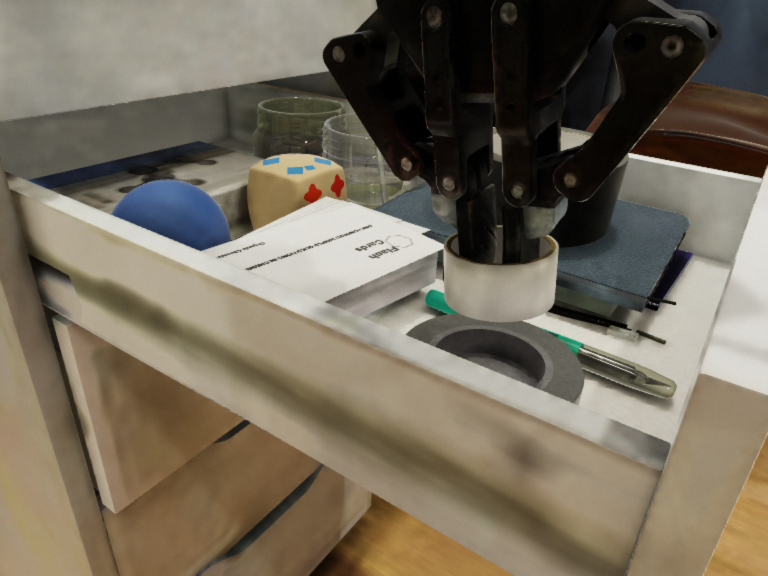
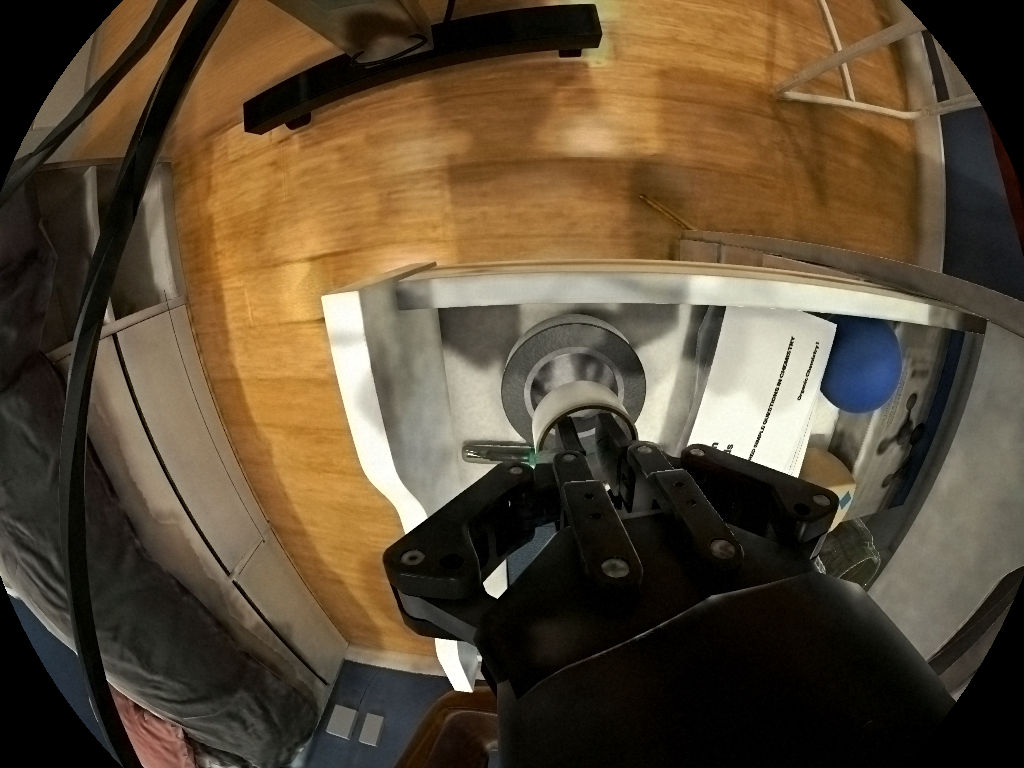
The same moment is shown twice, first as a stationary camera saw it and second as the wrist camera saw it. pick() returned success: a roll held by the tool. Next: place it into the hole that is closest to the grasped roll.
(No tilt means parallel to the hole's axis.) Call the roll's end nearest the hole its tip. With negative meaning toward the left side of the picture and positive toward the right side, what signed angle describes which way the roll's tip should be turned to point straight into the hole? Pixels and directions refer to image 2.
+6°

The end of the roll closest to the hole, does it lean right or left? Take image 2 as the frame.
It leans left.
